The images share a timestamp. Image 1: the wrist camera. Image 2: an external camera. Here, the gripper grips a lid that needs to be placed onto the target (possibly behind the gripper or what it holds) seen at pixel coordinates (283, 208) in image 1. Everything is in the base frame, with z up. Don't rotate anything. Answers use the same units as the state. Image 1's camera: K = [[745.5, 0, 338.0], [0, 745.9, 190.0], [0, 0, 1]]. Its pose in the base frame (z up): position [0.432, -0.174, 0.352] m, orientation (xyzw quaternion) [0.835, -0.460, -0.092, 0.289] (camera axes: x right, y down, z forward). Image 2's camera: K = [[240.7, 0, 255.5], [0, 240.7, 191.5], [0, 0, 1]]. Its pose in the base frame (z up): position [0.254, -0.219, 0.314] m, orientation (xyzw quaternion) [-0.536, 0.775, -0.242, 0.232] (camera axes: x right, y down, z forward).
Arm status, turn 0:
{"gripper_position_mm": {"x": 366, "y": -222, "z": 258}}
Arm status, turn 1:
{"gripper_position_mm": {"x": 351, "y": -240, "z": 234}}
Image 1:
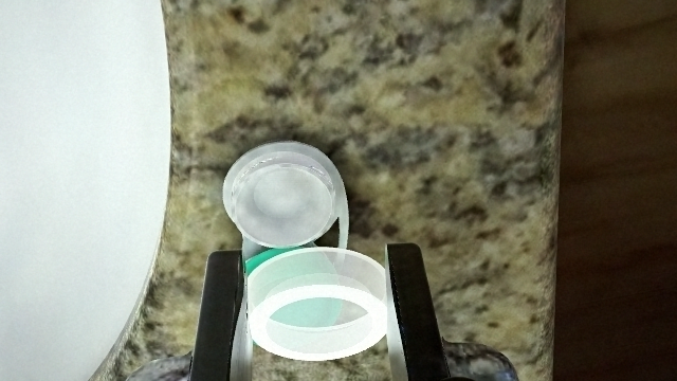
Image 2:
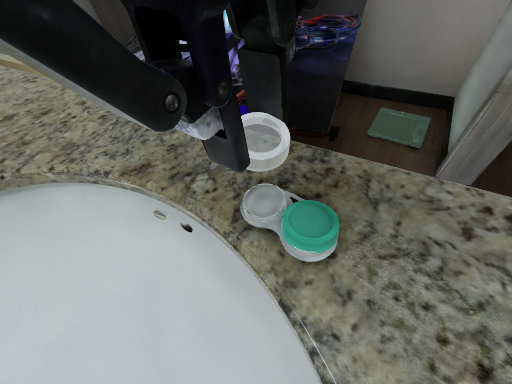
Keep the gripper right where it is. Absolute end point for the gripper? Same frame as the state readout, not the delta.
{"x": 351, "y": -240, "z": 234}
